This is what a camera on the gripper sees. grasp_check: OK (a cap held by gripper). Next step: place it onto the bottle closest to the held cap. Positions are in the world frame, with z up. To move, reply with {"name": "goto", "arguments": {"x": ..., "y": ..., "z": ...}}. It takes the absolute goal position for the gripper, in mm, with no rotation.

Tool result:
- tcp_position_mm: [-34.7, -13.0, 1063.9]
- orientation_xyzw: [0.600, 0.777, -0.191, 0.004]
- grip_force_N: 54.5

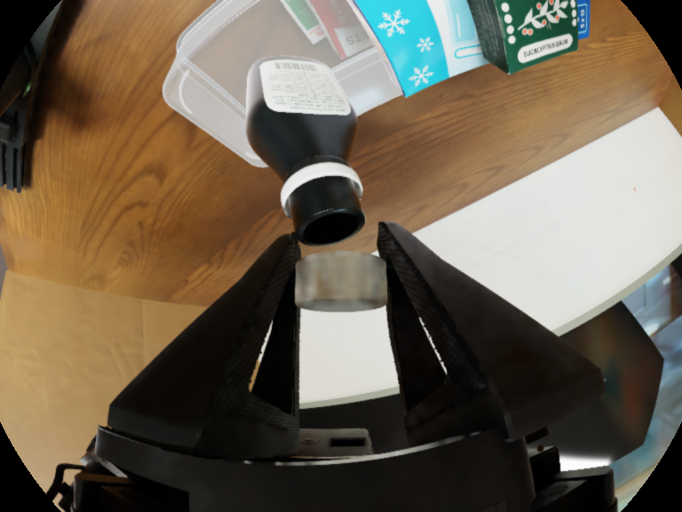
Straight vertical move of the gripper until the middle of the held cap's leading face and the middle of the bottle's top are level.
{"name": "goto", "arguments": {"x": -34.7, "y": -13.0, "z": 1052.0}}
